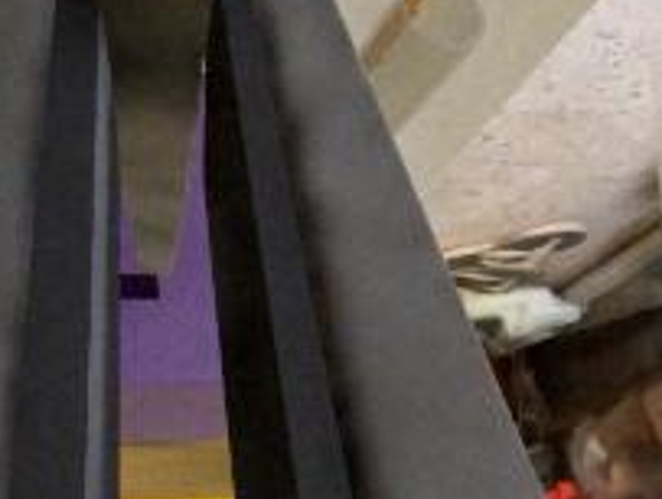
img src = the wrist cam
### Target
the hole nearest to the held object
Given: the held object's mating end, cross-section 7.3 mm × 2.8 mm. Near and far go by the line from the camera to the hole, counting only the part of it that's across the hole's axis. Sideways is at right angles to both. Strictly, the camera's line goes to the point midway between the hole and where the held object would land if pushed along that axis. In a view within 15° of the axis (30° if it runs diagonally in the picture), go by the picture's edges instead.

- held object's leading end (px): [155, 268]
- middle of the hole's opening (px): [134, 286]
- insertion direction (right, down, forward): [-0.20, 0.48, 0.86]
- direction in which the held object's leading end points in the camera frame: [0.01, 0.28, 0.96]
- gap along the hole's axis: 10.8 mm
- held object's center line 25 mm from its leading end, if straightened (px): [187, 212]
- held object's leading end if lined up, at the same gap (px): [145, 266]
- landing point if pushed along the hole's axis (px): [144, 288]
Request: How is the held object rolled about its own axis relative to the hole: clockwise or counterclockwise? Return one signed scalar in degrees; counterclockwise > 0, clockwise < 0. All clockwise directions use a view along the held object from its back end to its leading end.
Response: -11
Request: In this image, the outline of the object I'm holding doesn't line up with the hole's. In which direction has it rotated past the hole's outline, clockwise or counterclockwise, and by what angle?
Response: Clockwise, 11°.
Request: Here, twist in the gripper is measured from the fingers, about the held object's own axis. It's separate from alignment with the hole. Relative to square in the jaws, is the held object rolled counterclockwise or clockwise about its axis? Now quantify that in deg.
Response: 11 deg clockwise
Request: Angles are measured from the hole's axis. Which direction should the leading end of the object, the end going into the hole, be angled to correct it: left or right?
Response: left
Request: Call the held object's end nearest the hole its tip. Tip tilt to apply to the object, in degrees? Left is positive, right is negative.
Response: +5°
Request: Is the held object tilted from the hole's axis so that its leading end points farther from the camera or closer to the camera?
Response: farther
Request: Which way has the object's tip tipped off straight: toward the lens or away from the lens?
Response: Away from the lens, by 17°.
